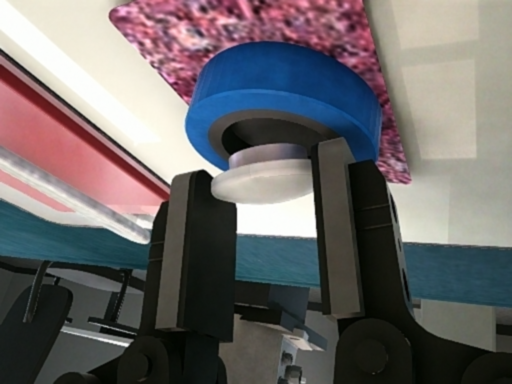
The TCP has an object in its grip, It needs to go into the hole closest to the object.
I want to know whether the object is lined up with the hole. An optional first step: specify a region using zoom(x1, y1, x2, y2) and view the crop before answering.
zoom(130, 0, 400, 270)
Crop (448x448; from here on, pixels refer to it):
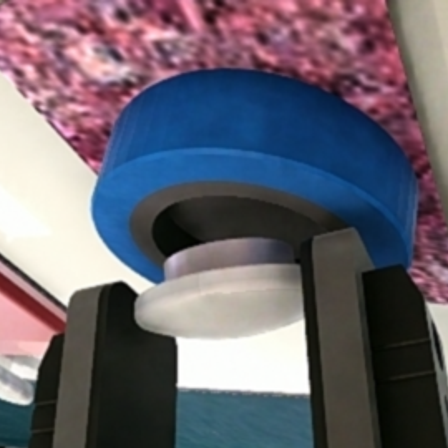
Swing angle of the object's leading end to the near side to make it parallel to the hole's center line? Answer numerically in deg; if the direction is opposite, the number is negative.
-11
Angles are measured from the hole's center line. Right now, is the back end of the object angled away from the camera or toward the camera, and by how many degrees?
Away from the camera, 11 degrees
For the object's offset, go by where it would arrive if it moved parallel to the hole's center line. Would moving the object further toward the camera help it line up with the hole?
No
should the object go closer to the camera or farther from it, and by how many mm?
farther from the camera, 5 mm
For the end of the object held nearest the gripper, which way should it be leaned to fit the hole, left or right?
left
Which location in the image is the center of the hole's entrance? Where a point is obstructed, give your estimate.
(246, 250)
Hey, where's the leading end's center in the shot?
(228, 258)
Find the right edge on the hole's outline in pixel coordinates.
(341, 270)
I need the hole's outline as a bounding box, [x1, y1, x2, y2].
[152, 195, 343, 294]
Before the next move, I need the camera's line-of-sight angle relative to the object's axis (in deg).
74
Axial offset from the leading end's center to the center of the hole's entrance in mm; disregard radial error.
5 mm
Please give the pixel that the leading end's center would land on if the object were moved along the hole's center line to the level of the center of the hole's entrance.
(234, 232)
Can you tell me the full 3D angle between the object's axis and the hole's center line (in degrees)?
21
